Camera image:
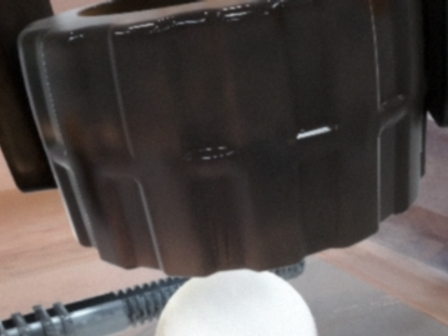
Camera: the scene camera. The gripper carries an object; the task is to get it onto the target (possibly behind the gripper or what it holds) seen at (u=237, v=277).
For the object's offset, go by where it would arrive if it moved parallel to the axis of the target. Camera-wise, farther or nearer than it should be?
Nearer
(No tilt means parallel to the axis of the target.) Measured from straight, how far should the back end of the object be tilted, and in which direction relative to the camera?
2°, away from the camera
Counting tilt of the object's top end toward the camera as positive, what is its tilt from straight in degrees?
2°
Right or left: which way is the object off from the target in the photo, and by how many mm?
Right, 0.8 mm
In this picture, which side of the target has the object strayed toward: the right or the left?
It has strayed toward the right.
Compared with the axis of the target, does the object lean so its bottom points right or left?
right
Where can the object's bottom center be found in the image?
(243, 188)
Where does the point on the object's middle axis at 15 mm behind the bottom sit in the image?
(230, 103)
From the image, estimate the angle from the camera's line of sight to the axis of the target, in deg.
59
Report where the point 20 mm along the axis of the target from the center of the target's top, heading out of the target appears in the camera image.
(239, 184)
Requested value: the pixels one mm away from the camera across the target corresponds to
2.5
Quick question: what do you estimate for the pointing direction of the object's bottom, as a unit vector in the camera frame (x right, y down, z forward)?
[0.16, 0.82, 0.56]
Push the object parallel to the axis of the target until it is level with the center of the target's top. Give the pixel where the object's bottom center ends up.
(241, 287)
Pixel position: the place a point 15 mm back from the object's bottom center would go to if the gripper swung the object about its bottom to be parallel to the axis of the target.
(245, 101)
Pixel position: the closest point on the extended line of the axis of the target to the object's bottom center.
(239, 180)
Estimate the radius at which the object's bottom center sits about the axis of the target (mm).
3.9
